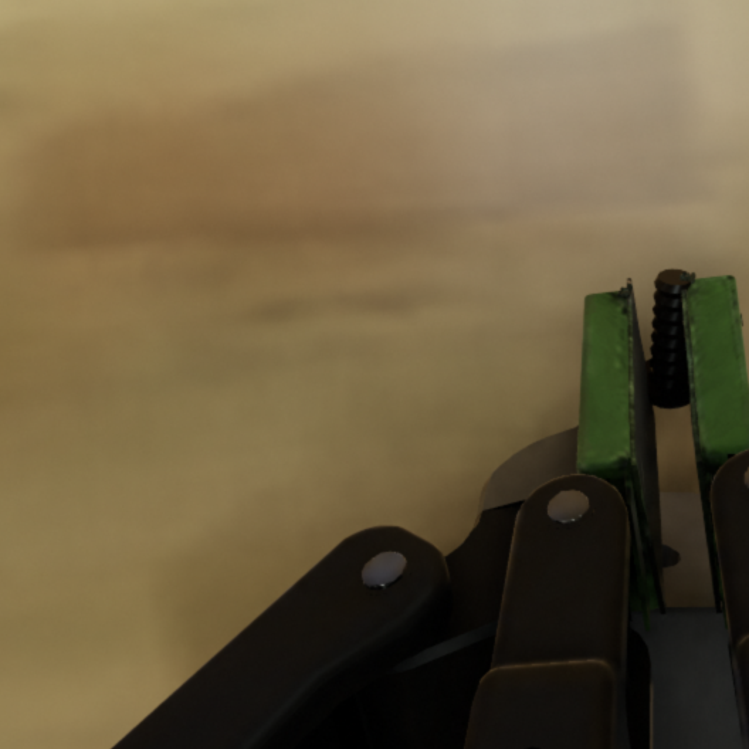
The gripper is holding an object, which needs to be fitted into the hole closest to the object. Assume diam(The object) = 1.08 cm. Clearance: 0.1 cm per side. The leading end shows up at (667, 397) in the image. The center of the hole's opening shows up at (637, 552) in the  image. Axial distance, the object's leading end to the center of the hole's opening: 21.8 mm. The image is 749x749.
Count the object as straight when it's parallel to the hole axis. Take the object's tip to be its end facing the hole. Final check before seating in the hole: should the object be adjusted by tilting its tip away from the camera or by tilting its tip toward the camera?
It should be adjusted by tilting its tip 22.4° toward the camera.
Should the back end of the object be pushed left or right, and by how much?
Right, 2.2°
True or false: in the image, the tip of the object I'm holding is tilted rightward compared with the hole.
True
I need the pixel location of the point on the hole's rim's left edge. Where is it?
(593, 546)
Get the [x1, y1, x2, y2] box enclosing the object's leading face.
[635, 380, 699, 416]
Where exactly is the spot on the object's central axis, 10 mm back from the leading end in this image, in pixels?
(671, 336)
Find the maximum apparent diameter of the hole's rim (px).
87
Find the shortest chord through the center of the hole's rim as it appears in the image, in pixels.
29
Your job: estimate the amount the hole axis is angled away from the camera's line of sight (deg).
72.6
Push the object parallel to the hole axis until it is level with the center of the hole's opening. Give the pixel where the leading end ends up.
(650, 554)
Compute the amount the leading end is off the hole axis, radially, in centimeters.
0.19
